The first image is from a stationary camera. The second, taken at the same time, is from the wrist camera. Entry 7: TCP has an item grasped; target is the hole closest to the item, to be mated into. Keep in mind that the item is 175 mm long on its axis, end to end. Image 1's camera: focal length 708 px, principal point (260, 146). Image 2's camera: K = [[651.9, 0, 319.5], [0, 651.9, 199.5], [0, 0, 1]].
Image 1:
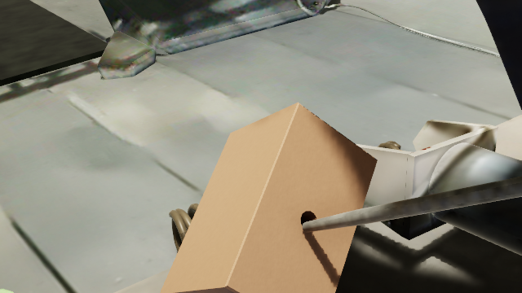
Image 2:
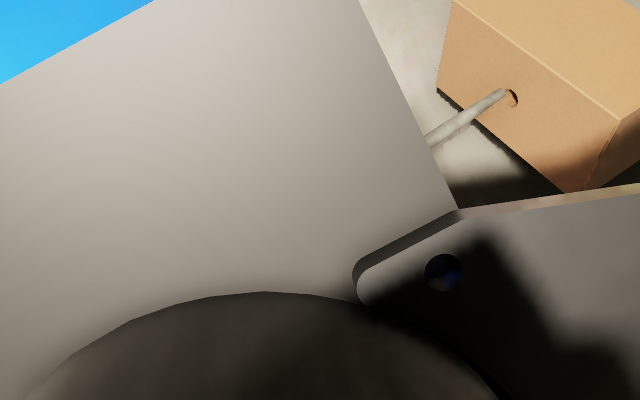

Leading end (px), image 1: (306, 227)
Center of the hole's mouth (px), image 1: (308, 221)
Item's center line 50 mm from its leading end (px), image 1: (446, 200)
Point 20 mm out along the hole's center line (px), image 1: (353, 211)
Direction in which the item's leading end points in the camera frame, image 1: [-0.61, 0.21, 0.76]
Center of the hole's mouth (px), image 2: (510, 98)
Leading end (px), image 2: (501, 92)
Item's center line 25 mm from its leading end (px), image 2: (439, 133)
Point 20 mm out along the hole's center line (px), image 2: (460, 126)
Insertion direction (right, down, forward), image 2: [0.81, -0.45, 0.37]
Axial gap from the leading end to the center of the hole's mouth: 1.0 mm
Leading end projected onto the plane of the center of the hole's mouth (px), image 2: (504, 91)
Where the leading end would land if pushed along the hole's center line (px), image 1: (304, 227)
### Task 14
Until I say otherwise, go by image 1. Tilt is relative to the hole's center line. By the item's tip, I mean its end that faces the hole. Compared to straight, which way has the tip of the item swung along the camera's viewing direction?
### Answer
Toward the camera
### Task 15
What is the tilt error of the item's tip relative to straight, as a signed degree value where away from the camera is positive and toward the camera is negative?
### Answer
-5°
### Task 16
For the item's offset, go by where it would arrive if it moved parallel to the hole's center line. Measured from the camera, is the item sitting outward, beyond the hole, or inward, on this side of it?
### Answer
Inward
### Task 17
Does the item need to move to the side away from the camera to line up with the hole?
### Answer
Yes
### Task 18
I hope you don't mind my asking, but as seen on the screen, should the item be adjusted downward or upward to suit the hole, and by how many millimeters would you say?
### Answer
Upward, 1.6 mm
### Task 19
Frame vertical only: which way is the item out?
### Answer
Toward the bottom
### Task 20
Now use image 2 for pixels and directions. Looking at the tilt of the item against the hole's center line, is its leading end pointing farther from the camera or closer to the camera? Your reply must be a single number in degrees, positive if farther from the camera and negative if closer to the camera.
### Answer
-2
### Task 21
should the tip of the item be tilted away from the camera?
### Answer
yes
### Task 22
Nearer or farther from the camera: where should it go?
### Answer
nearer
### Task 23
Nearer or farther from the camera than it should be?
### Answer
farther
